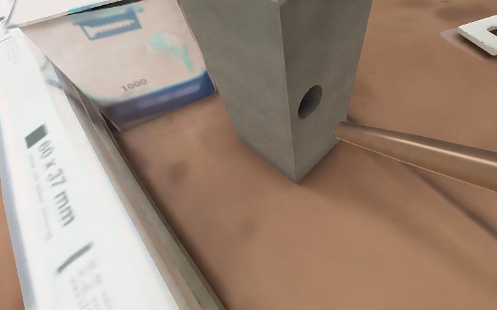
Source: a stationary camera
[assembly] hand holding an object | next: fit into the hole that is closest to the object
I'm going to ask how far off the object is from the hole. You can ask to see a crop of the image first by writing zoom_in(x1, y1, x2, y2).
zoom_in(210, 20, 440, 250)
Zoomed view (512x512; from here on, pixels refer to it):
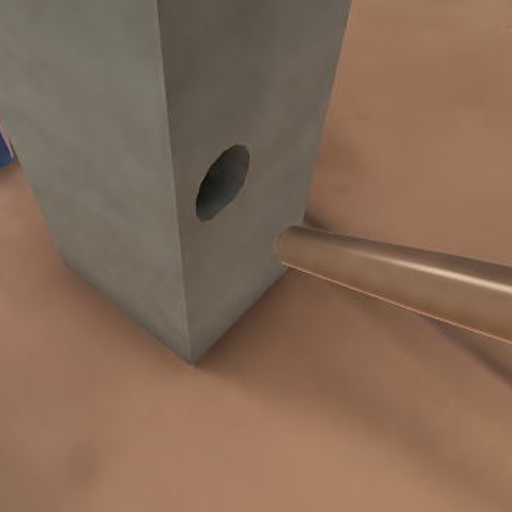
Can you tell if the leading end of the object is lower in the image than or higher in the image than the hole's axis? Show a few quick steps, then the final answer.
Leading end at [280, 242], hole at [223, 183]
Gap along the axis ≈ 12.4 mm
Pushed straight in, it lands at [213, 204]
Its miss has a component of 23.2 px down in the image
Scale that way ≈ 6.62 px/mm
Offset = 23.2 / 6.62 = 3.5 mm
So: Lower
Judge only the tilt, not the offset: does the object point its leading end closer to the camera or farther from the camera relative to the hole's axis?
Farther
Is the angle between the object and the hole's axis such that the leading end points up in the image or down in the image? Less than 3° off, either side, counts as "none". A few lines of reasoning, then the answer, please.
Leading end at [280, 242]
20 mm back along its center line: [430, 282]
If it were straight, that would be at [416, 319]
The difference has a component of 39.3 px up in the image
At about 8.72 px/mm, that's 39.3 / 8.72 = 4.5 mm
Its rear end leans asin(4.5 / 20) = 13° that way, so its leading end points down in the image
So: Down
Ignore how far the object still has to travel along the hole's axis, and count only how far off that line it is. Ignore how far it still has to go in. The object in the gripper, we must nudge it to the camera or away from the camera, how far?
To the camera, 0.9 mm.
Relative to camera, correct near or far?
Near
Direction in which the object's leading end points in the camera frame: [-0.60, -0.32, 0.73]
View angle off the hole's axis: 64°
